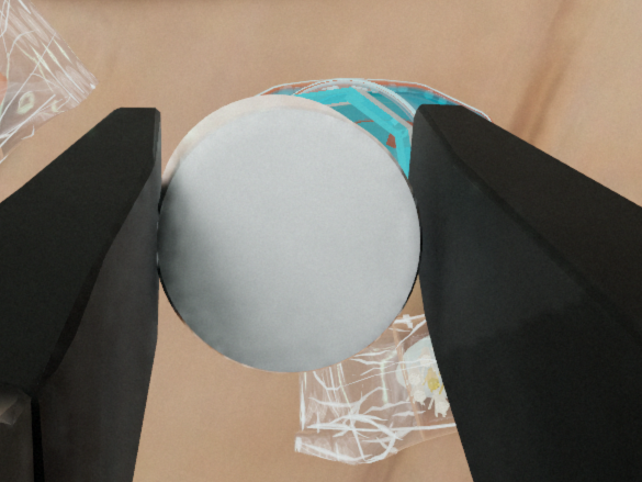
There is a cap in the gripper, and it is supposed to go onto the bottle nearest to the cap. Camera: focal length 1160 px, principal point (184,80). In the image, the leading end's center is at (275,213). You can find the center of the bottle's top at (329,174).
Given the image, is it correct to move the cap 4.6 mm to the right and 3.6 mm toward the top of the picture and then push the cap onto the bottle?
No. Swing the cap's rear end 12° to the left and 2° toward the top of the picture, pivoting on its leading end. Then make that move, and guide it straight on.
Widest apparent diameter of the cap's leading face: 238 px
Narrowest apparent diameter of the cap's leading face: 236 px
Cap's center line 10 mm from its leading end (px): (282,227)
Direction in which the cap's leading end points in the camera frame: [0.02, -0.01, 1.00]

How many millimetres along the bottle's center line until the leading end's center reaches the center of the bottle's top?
Hard to tell from nearly end-on: about 0 to 9 mm. A side view would help.
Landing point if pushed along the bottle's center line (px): (283,208)
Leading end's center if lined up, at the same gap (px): (323,177)
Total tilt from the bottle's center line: 13°
